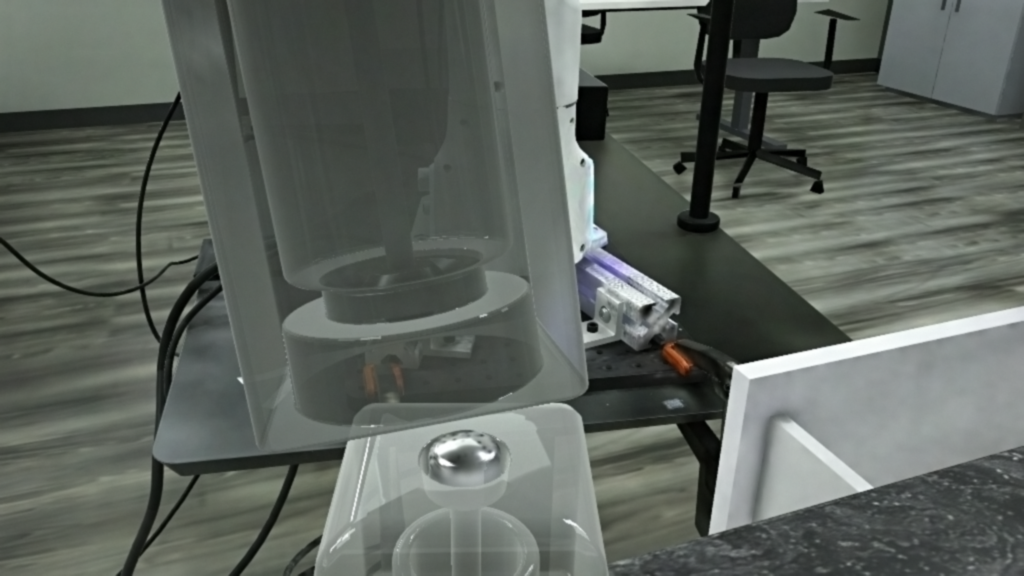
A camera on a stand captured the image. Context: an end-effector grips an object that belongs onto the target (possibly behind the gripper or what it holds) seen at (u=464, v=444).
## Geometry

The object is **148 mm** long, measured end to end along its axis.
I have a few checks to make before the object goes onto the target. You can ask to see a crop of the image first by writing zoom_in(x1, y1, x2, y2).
zoom_in(150, 96, 630, 576)
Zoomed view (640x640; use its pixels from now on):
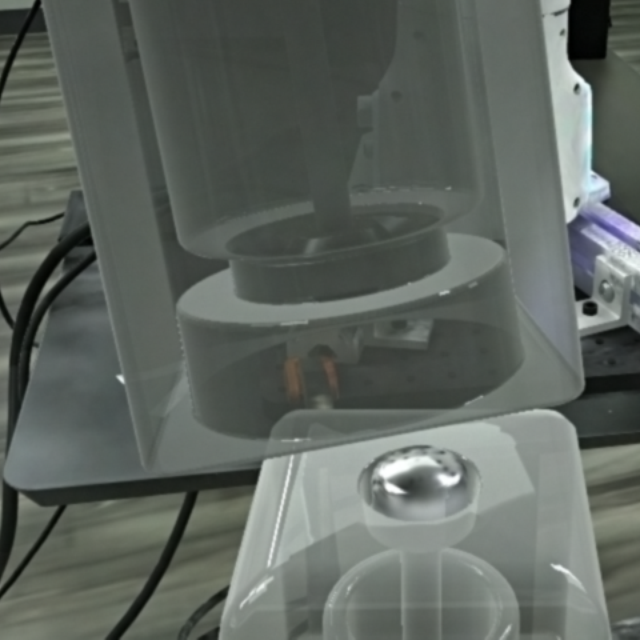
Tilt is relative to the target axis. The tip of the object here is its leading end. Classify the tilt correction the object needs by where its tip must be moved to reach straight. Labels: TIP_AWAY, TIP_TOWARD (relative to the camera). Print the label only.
TIP_AWAY
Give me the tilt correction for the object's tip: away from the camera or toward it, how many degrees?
Away from the camera, 12°
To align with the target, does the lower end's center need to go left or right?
Right
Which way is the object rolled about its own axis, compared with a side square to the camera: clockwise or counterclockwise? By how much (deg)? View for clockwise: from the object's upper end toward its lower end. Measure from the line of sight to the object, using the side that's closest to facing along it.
0 degrees
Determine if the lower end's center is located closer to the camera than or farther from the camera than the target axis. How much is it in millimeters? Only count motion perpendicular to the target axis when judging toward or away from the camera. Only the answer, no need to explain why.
2.4 mm closer
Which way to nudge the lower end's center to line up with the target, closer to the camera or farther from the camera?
Farther
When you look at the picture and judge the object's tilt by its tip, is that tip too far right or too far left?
The tip is too far right.
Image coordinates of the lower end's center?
(359, 372)
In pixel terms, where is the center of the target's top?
(419, 464)
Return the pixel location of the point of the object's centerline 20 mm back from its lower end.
(333, 214)
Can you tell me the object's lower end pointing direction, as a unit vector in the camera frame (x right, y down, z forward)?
[0.13, 0.96, 0.23]
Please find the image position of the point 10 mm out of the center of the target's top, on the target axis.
(419, 399)
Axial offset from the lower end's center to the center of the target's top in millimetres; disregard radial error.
15.8 mm
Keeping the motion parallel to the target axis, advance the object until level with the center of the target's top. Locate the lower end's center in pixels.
(363, 477)
